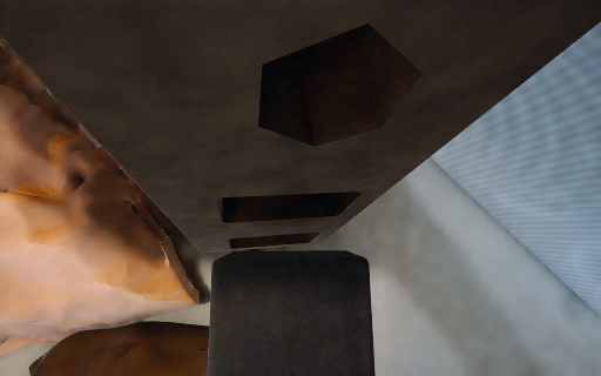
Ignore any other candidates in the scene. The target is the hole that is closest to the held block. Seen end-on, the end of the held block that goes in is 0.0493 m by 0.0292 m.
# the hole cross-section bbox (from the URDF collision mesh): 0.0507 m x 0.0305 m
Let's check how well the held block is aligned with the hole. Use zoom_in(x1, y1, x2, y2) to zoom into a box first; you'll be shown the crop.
zoom_in(150, 46, 480, 376)
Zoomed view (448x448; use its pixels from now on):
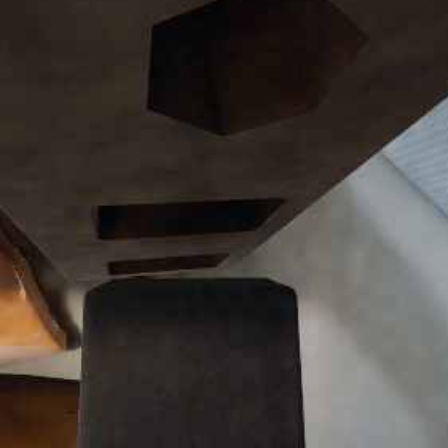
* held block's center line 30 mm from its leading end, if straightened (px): (204, 411)
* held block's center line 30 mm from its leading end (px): (191, 403)
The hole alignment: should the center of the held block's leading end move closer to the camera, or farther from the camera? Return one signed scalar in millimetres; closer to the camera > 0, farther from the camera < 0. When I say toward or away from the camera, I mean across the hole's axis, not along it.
-2
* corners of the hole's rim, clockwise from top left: (88, 206), (289, 197), (254, 231), (98, 240)
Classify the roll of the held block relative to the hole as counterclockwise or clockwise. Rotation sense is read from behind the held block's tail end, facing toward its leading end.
counterclockwise
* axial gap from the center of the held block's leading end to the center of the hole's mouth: 17 mm
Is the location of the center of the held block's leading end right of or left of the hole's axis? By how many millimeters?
0 mm
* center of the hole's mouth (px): (186, 220)
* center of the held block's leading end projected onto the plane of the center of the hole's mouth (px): (184, 219)
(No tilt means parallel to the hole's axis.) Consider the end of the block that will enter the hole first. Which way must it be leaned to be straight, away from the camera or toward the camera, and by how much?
Away from the camera, 13°
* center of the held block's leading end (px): (191, 281)
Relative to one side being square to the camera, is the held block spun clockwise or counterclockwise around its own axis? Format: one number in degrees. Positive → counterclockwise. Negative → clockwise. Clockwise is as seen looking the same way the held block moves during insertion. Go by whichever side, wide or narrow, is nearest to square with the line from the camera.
-1
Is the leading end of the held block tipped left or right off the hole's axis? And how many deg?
right, 6°
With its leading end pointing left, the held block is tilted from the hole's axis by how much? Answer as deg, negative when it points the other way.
-6
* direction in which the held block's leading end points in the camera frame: [-0.01, -0.99, 0.15]
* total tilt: 14°
